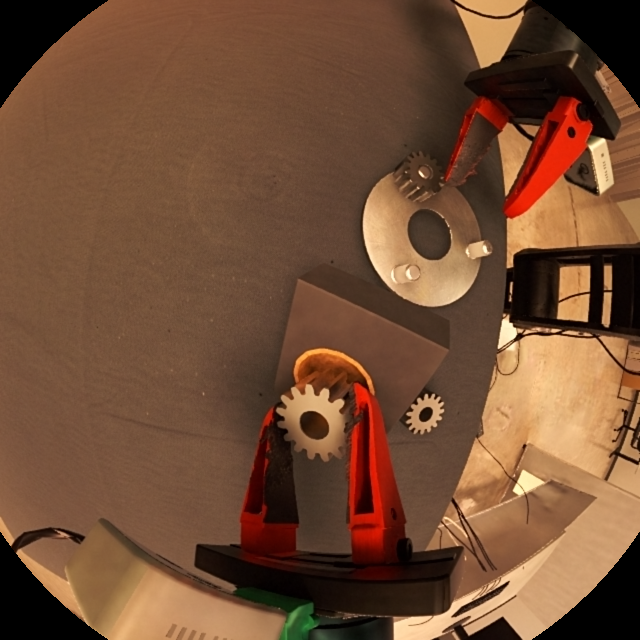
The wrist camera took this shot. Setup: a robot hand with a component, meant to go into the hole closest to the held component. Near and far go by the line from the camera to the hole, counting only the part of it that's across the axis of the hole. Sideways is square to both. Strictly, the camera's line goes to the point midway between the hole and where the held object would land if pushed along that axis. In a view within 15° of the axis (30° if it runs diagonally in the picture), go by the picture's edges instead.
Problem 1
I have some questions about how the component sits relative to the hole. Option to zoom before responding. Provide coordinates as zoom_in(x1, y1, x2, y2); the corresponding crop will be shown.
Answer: zoom_in(260, 320, 410, 470)
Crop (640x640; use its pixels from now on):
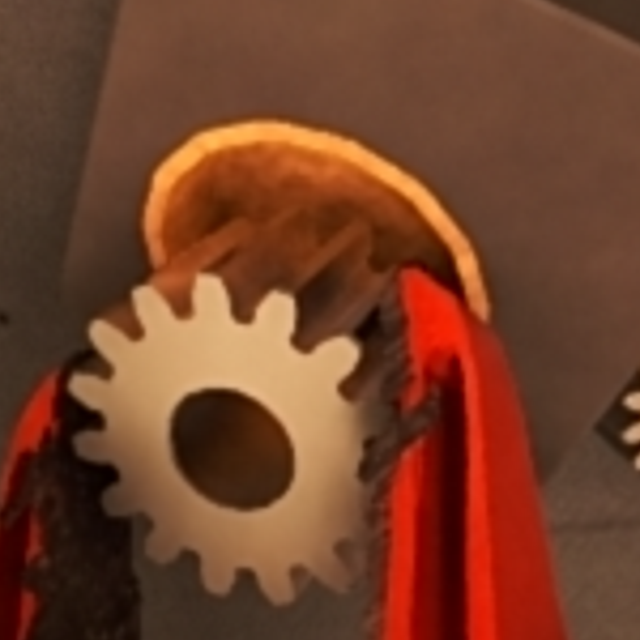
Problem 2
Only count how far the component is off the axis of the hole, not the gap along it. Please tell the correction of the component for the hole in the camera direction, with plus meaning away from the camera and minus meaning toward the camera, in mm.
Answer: -3.8 mm
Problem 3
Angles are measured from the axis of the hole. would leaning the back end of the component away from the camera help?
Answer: yes
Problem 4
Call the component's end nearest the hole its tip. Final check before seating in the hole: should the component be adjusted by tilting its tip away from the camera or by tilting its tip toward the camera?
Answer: It should be adjusted by tilting its tip 18° toward the camera.
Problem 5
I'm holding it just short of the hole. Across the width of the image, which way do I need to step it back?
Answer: To the left.
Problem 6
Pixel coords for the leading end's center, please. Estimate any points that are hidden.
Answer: (312, 362)
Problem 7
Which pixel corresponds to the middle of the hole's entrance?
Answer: (307, 281)
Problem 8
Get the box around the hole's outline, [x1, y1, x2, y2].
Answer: [160, 140, 468, 403]
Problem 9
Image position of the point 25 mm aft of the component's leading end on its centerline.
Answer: (231, 447)
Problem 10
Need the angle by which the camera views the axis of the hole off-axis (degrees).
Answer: 46 deg
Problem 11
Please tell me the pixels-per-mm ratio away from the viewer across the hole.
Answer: 5.2
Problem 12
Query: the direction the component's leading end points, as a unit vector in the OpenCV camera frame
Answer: [0.40, -0.10, 0.91]
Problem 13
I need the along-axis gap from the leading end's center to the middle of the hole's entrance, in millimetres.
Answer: 8.3 mm
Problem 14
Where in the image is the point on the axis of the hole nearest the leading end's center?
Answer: (282, 321)
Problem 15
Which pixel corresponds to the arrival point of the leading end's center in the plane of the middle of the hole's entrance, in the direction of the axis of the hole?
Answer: (336, 321)
